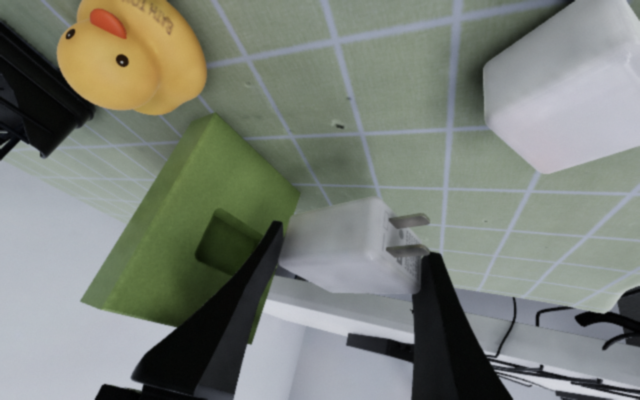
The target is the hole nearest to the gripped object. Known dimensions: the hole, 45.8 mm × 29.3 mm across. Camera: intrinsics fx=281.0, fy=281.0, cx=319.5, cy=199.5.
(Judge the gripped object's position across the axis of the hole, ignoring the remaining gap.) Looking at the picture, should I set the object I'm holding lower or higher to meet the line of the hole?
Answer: higher
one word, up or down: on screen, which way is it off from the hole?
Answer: down
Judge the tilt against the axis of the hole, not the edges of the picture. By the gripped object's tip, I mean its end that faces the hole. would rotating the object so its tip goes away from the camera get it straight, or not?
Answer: no
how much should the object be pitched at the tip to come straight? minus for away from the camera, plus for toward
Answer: +6.7°
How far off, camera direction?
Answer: 18 mm too far from the camera.
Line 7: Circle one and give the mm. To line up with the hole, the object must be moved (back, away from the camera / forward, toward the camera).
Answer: Forward, toward the camera, 18 mm
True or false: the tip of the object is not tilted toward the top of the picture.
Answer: True
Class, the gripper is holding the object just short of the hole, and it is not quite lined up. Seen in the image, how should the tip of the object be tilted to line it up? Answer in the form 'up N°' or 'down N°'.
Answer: up 6.2°
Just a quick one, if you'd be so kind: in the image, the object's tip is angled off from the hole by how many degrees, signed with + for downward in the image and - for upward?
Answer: +6.2°
